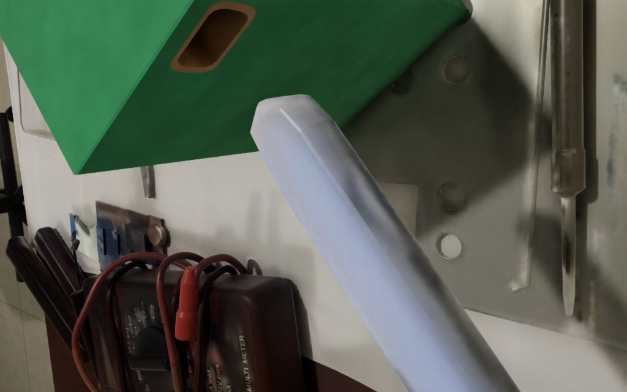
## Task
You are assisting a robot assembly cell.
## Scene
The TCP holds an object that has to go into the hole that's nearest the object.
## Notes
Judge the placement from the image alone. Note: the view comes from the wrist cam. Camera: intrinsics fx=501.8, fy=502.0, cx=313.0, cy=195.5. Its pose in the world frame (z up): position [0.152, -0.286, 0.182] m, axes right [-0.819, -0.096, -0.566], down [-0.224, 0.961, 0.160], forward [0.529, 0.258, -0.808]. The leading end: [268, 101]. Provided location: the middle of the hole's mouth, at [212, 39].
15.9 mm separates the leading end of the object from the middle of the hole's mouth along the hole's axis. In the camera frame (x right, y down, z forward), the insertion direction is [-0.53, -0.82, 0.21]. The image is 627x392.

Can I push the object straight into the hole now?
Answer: No. Twist the object 9.1° clockwise, as seen from its tail end. Move the object 2 mm to the left. Then guide it straight in.

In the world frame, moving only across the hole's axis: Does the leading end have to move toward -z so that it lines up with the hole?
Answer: No

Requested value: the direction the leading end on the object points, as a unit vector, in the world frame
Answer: [0.73, -0.68, 0.01]

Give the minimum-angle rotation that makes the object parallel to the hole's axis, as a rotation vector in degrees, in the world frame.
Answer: [1, 1, 0]

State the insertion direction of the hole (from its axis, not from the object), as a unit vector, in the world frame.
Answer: [0.73, -0.69, 0.00]

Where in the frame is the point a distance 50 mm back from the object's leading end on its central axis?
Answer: [438, 355]

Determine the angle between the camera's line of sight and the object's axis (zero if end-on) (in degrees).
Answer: 67.0°

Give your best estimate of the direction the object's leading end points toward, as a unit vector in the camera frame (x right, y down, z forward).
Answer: [-0.54, -0.82, 0.20]

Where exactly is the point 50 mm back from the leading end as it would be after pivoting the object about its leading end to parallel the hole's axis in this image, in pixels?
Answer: [435, 358]

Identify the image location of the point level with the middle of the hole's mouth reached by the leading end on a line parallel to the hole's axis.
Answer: [223, 32]
